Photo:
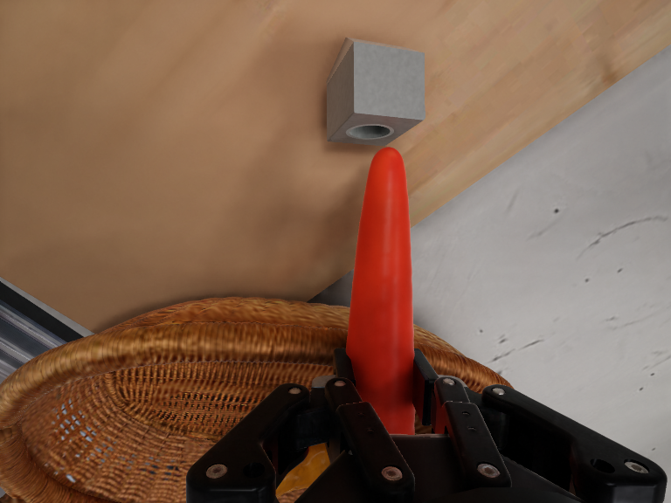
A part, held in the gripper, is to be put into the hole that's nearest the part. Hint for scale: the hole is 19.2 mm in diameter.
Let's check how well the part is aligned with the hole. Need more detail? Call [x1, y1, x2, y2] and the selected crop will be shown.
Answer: [290, 100, 470, 280]
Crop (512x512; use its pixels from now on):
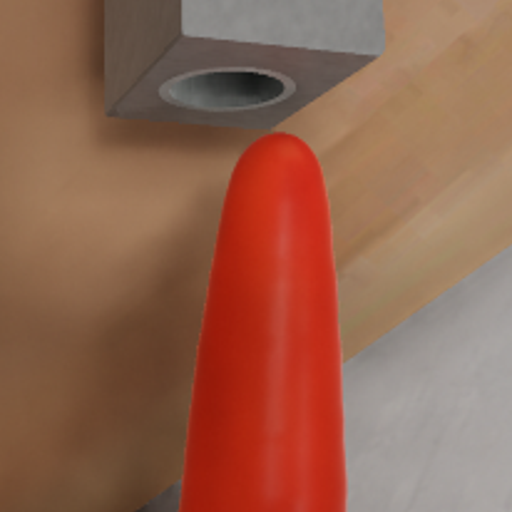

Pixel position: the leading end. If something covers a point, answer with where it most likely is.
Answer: x=278, y=132

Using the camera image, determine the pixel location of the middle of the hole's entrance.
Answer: x=226, y=90

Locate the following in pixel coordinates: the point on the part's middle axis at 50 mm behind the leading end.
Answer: x=272, y=434

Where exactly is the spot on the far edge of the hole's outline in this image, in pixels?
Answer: x=228, y=107

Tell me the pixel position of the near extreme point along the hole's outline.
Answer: x=225, y=71

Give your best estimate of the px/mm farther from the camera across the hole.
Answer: 1.9

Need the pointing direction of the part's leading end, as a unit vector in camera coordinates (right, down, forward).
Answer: [-0.01, -0.98, -0.19]

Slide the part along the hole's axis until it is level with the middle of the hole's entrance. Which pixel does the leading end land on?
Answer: x=278, y=79

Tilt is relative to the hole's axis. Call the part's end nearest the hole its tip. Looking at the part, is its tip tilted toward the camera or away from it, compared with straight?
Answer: toward

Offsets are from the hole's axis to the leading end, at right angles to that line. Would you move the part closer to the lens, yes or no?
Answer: No

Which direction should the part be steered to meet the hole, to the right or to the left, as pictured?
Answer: It should be steered to the left.

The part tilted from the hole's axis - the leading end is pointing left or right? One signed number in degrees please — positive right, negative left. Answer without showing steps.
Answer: 1

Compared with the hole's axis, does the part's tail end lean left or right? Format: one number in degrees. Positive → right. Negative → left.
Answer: -1

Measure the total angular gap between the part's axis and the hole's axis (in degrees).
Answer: 11°
